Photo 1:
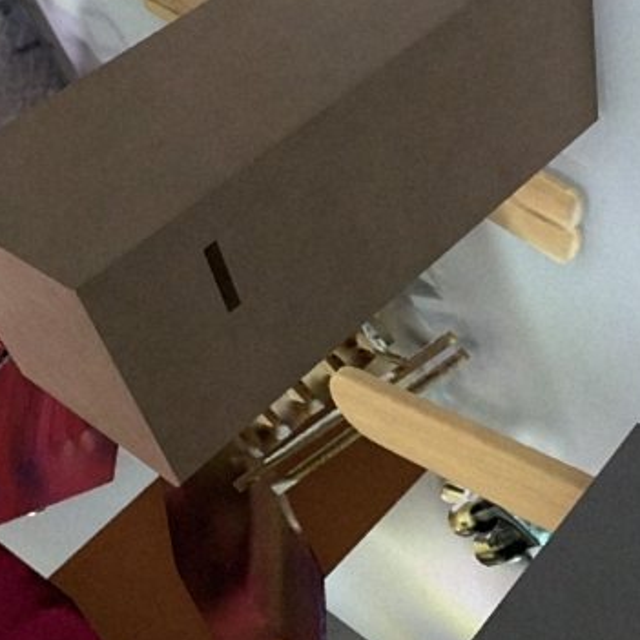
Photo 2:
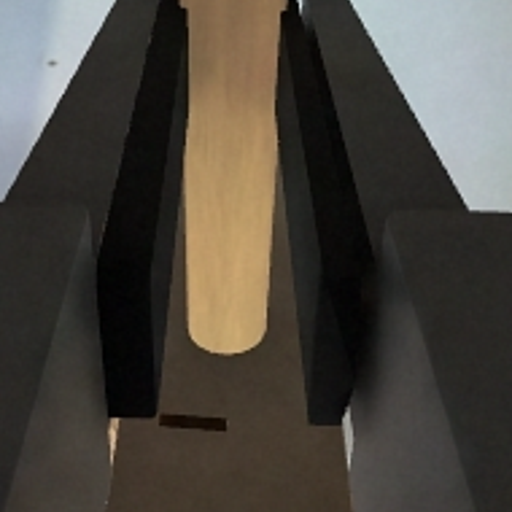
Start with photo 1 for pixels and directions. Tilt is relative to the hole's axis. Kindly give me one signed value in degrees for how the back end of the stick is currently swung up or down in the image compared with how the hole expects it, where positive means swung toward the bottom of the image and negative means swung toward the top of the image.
-2.8°
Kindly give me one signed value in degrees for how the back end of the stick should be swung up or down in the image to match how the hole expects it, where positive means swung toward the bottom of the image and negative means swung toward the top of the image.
+2.8°
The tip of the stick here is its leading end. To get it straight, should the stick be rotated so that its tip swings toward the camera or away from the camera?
Toward the camera
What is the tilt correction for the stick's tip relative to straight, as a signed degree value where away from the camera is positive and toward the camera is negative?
-4.2°
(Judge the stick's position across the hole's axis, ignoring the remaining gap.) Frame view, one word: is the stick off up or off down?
down
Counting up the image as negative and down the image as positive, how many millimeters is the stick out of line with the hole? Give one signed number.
+5.9 mm
